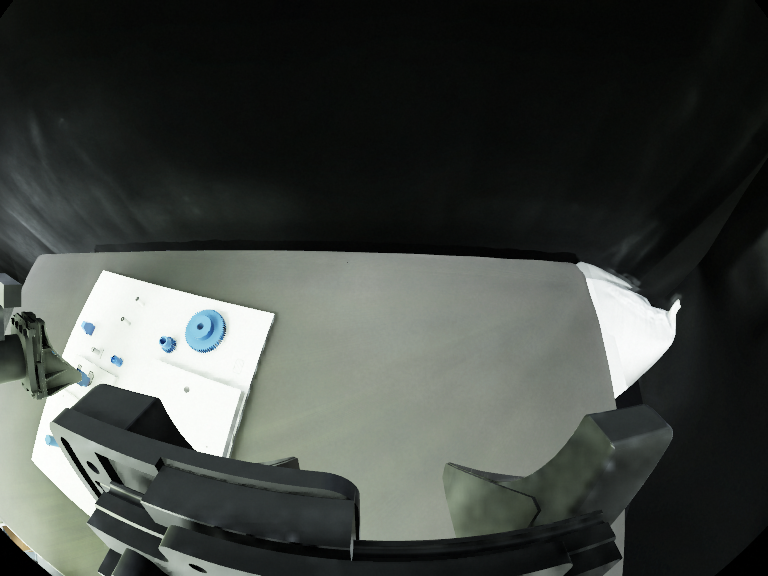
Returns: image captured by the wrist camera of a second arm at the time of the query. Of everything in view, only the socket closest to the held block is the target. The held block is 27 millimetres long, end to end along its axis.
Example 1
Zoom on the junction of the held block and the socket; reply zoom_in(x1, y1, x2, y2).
zoom_in(30, 340, 130, 440)
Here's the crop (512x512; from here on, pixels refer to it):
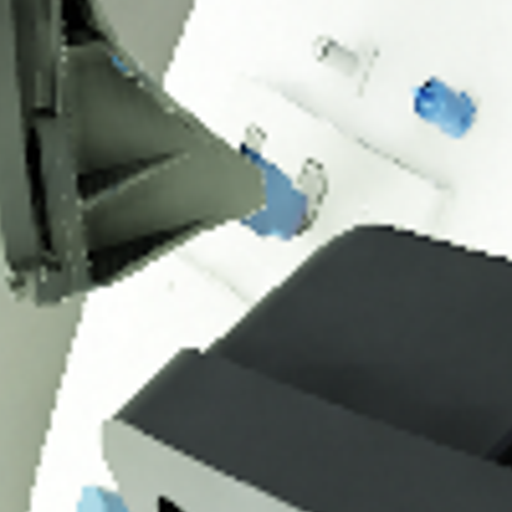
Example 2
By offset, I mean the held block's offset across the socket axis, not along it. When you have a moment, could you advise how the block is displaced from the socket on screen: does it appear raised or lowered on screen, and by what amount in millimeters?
Lowered, 6.8 mm
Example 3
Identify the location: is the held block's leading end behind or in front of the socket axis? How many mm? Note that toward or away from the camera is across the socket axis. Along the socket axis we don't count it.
Unclear from this view: probably between 12.0 mm in front and 0.0 mm. I'd look again from closer, or from another side.
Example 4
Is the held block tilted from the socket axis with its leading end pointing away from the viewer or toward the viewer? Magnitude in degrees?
Hard to tell from this view: somewhere between 22 deg toward and 9 deg away. A closer look or another angle would help.
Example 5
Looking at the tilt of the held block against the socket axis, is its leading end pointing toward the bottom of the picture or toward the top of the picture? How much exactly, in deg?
Unclear from this view: probably between 21 deg up and 10 deg down. A closer look or another angle would help.
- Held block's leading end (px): (294, 217)
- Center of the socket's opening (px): (306, 198)
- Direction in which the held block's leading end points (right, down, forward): [0.02, 0.59, 0.80]
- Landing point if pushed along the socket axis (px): (308, 224)
